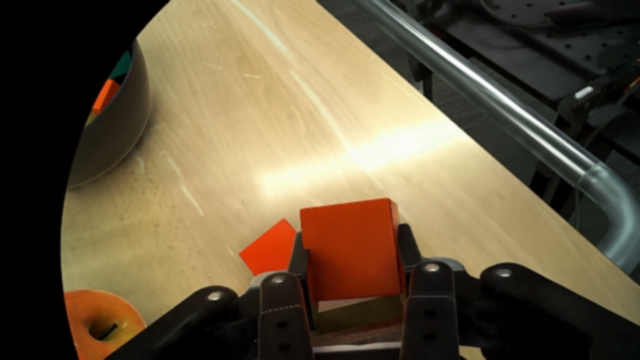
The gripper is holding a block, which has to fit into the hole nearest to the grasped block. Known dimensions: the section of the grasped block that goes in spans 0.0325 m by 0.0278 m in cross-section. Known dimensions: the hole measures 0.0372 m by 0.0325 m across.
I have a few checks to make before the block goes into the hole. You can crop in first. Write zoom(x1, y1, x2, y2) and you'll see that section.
zoom(230, 100, 490, 360)
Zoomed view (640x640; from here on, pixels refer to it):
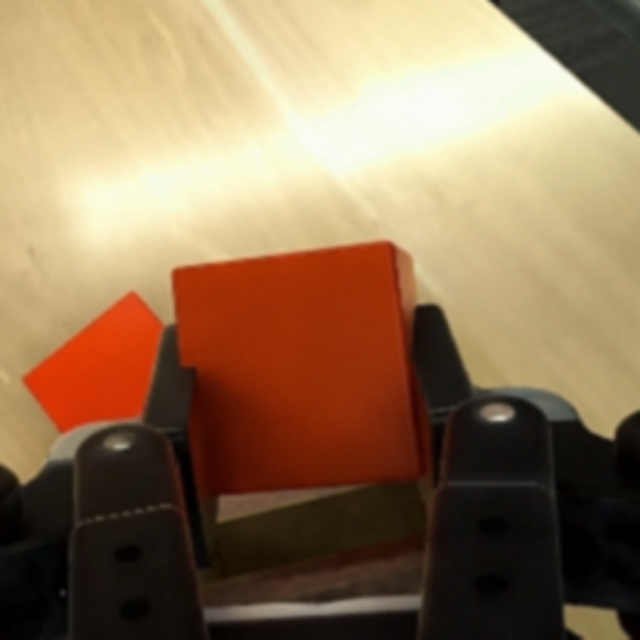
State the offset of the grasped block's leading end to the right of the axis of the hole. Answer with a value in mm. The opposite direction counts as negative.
4
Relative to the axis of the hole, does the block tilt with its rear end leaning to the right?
Yes
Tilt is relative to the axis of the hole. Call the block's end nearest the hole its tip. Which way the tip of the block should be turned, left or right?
It should be turned to the right.
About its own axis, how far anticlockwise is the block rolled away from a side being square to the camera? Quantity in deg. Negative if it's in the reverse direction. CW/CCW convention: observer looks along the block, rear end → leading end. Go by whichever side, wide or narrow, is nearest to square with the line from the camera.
-10
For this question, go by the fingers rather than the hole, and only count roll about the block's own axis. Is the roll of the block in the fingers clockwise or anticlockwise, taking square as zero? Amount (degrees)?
Clockwise, 10°
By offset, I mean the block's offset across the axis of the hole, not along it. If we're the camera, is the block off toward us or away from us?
toward us
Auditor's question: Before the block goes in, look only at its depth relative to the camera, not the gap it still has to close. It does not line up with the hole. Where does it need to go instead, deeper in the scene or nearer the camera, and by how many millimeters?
Deeper in the scene, 14 mm
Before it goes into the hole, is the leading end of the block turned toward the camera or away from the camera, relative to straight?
toward
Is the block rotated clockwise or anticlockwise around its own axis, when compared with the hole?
Clockwise
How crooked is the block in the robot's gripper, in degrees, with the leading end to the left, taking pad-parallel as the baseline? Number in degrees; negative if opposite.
-1
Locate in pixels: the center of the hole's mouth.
[308, 527]
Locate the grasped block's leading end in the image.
[322, 477]
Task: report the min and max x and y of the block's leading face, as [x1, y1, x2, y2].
[191, 458, 438, 499]
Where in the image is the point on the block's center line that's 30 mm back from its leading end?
[299, 277]
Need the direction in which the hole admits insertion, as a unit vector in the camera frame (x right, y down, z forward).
[0.27, 0.96, -0.02]
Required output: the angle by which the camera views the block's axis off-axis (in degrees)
84°
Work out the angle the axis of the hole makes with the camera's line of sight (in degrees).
75°
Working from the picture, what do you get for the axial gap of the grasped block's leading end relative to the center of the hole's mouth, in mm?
10 mm
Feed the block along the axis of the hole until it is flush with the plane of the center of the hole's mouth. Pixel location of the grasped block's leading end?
[340, 545]
